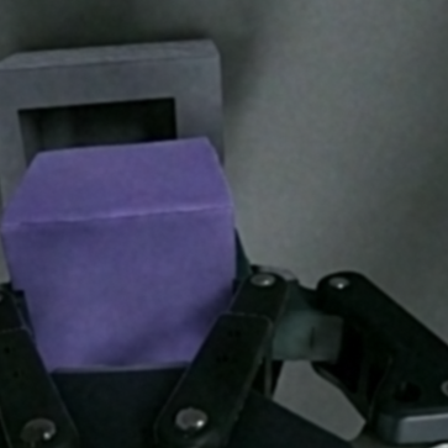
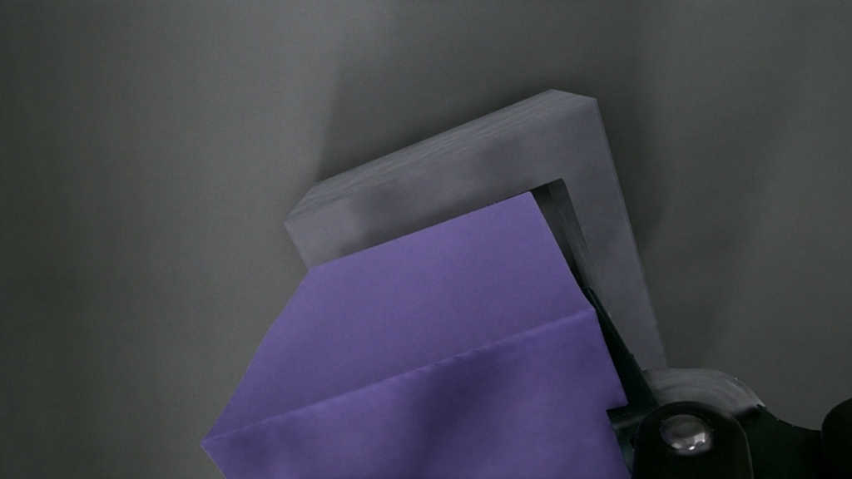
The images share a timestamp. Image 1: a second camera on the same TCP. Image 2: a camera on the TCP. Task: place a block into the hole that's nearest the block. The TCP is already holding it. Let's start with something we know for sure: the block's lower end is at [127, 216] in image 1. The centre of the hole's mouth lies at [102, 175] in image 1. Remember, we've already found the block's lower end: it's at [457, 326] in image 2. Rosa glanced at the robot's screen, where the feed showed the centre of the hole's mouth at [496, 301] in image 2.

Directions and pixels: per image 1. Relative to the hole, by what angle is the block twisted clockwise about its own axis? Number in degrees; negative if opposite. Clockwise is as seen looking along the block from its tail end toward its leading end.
0
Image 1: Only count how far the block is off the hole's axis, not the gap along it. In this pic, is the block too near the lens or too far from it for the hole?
Too far
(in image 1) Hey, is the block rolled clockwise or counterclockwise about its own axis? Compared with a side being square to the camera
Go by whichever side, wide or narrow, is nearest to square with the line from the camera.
Counterclockwise
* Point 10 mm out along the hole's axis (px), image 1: [99, 184]
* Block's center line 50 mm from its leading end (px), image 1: [128, 290]
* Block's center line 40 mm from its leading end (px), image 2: [455, 430]
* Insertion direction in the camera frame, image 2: [-0.02, -0.33, 0.94]
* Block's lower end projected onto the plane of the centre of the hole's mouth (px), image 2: [452, 291]
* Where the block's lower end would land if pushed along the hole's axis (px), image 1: [132, 193]
